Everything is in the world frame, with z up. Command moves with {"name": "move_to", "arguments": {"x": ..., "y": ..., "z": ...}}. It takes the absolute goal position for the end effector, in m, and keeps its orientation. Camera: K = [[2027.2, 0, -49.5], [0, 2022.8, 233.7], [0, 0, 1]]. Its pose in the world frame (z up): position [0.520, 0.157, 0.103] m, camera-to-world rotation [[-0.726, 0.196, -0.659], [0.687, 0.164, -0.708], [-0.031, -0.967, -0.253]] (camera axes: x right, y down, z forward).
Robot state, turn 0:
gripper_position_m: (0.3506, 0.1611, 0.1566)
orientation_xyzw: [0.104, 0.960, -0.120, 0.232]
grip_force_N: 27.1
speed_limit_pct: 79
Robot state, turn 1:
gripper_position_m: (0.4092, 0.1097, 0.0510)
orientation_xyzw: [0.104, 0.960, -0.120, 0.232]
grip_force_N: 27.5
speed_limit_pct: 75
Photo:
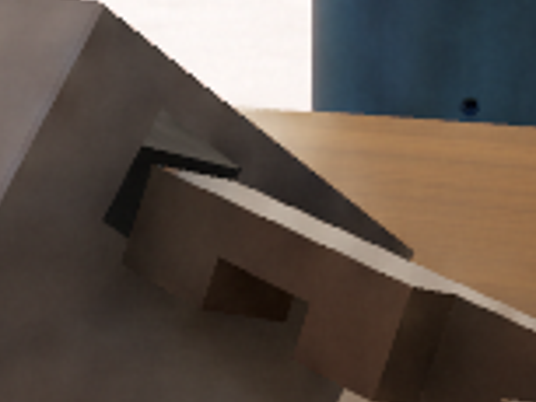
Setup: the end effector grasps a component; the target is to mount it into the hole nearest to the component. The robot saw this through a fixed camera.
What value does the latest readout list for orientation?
[0.104, 0.960, -0.120, 0.232]
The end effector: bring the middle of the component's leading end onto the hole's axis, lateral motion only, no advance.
{"name": "move_to", "arguments": {"x": 0.4081, "y": 0.1099, "z": 0.0529}}
